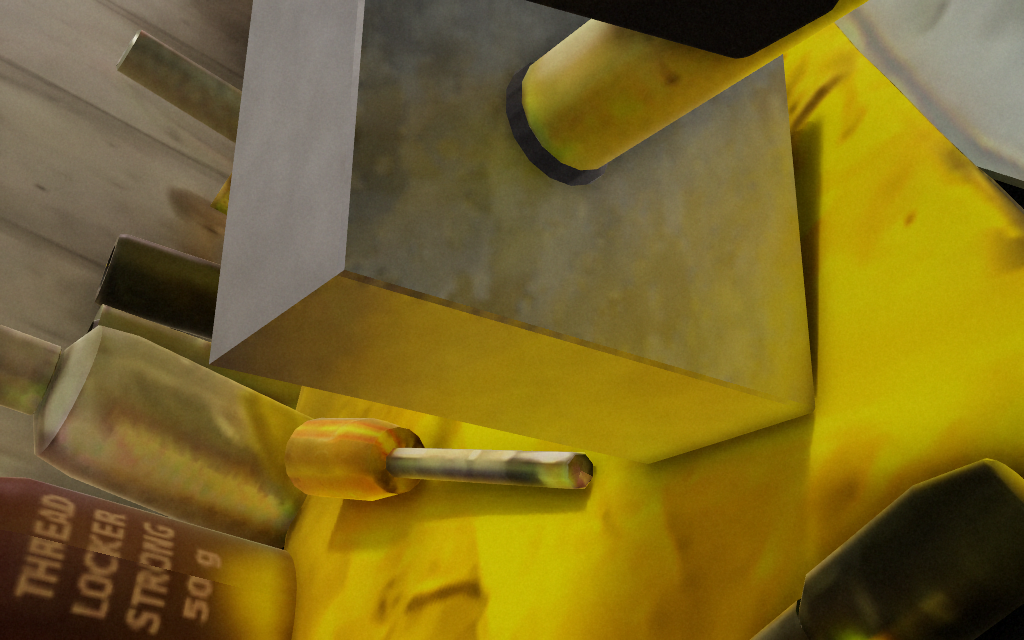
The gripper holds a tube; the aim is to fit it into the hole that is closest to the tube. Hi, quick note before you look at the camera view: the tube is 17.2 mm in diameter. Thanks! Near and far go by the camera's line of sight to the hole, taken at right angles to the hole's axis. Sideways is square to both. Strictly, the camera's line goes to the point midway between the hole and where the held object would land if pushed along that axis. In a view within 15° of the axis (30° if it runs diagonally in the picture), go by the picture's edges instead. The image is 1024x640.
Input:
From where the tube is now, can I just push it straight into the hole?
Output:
Yes. It's lined up and straight, so guide it straight in.
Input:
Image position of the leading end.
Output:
[567, 115]
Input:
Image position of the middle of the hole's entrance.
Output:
[560, 123]
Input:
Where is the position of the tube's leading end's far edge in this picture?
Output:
[599, 93]
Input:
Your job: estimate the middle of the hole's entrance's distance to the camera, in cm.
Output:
16.8 cm
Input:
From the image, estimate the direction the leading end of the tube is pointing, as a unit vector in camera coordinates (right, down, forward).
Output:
[-0.60, 0.31, 0.74]
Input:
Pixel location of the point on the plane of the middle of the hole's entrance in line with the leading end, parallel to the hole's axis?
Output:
[559, 121]
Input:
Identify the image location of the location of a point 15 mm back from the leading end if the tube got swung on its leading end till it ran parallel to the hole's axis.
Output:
[638, 65]
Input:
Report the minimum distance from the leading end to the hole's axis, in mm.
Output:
0.3 mm
